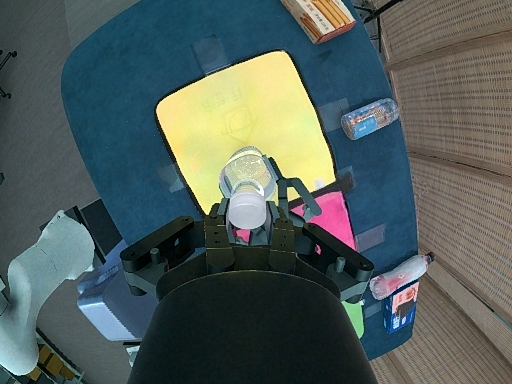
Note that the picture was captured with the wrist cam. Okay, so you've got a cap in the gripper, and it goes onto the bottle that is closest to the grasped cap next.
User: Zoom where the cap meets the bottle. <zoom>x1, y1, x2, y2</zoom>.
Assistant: <zoom>190, 150, 290, 250</zoom>
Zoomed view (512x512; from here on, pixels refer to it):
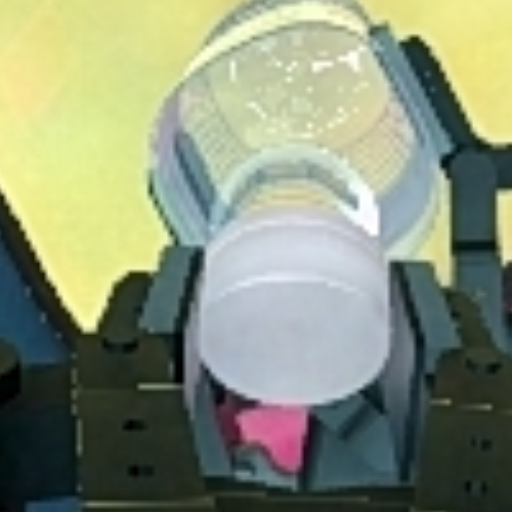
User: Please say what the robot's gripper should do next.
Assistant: Tilt the cap's rear end 25° towards the camera, pivoting on its leading end. Shift the cap 1.9 mm towards the camera. Then guide it straight on.
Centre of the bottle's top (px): (293, 249)
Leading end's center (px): (295, 274)
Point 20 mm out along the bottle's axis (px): (292, 287)
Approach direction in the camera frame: [-0.03, -0.28, 0.96]
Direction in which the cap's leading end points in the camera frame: [-0.01, -0.66, 0.75]
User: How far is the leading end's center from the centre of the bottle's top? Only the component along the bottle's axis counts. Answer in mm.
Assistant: Unclear at this size: about 0 to 20 mm. A closer look would settle it.
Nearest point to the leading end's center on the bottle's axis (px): (293, 263)
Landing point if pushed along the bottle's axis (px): (295, 259)
